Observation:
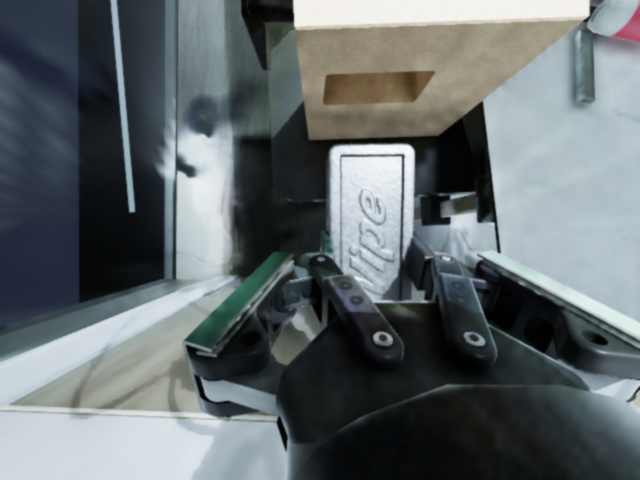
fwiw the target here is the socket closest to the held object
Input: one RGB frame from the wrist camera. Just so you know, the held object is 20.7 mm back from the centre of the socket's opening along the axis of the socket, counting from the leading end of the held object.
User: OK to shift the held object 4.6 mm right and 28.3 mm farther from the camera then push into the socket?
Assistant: Not yet. That move goes the wrong way. Move the held object 4.6 mm right and 28.3 mm closer to the camera. Then slide it straight in.
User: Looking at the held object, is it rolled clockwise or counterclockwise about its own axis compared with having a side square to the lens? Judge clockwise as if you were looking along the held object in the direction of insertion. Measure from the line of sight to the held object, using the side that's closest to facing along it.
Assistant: clockwise
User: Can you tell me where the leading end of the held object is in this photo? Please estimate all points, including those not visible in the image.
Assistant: (367,148)
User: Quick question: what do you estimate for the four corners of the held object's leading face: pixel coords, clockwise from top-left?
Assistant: (332,141), (411,140), (397,153), (330,154)
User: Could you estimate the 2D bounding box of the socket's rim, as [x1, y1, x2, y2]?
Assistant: [323, 70, 438, 105]
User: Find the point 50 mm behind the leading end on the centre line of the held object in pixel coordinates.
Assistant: (366,227)
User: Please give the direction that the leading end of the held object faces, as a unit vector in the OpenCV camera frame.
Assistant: [-0.01, -1.00, -0.07]
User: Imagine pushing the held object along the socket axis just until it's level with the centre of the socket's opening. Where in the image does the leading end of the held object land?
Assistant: (366,114)
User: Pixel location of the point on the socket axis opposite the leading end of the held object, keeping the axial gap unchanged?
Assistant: (375,130)
